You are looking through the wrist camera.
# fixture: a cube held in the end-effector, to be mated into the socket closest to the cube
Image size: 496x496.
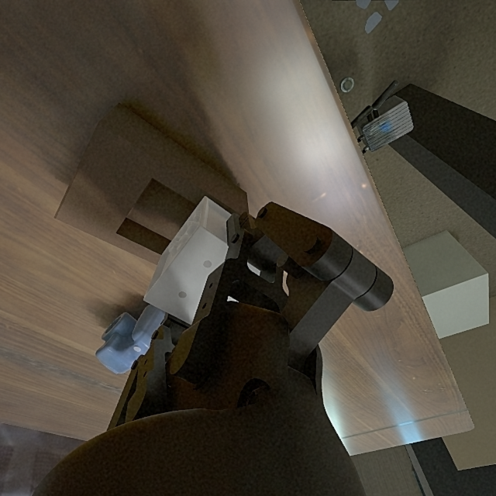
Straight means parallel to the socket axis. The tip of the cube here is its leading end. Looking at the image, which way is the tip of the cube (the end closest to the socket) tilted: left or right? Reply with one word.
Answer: right
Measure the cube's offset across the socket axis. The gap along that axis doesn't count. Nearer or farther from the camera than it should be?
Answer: farther
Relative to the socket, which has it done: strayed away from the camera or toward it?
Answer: away
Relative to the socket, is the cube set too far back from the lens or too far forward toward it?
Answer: Too far back from the lens, 3 mm.
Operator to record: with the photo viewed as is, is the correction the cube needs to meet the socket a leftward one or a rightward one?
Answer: Leftward
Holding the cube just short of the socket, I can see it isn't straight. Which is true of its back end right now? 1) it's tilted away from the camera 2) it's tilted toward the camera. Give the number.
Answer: 2
